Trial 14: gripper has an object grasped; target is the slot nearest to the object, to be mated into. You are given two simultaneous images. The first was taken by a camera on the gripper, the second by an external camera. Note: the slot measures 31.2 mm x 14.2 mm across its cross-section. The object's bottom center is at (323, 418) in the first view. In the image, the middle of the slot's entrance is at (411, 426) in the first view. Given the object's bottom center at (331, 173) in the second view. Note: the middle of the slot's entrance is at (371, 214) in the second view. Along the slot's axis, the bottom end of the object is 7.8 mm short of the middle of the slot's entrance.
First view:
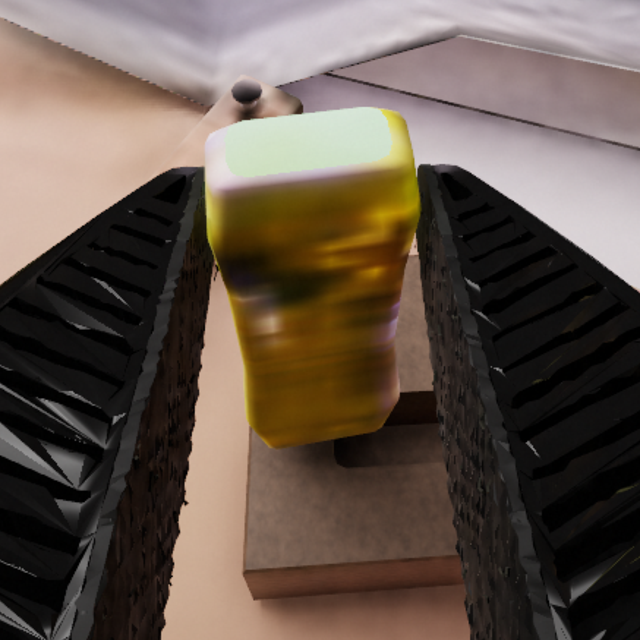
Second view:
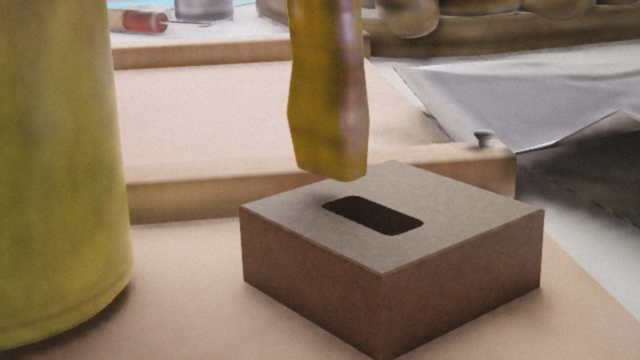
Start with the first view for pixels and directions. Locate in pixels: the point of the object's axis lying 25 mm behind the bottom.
(321, 375)

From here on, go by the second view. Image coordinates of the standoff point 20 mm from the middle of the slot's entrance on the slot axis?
(370, 146)

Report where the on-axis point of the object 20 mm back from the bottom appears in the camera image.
(325, 109)

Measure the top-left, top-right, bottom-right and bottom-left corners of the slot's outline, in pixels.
(317, 205), (353, 193), (428, 223), (391, 237)

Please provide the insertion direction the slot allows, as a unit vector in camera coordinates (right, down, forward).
[0.03, 0.94, 0.34]

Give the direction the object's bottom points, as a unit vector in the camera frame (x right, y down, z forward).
[0.08, 0.92, 0.38]

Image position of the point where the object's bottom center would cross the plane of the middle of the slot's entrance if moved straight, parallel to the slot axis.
(332, 198)

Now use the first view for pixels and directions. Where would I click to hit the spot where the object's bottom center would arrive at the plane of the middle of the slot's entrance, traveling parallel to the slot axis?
(324, 432)

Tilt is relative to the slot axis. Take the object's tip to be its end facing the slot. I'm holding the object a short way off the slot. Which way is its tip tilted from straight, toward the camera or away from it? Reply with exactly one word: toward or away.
away

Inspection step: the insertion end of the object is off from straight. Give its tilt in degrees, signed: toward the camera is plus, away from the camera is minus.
-4°

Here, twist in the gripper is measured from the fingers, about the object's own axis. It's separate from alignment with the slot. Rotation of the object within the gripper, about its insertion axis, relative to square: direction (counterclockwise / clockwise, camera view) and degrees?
counterclockwise, 7°

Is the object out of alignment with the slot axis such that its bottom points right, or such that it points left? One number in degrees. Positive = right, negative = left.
-1

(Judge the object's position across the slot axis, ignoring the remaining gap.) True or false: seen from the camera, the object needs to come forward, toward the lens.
False

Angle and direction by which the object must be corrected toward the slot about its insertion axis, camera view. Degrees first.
7° clockwise

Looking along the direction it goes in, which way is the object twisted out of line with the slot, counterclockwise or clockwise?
It's twisted 7° counterclockwise out of line.

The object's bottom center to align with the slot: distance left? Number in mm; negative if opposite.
-17.1

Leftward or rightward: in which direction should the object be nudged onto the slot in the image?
Rightward
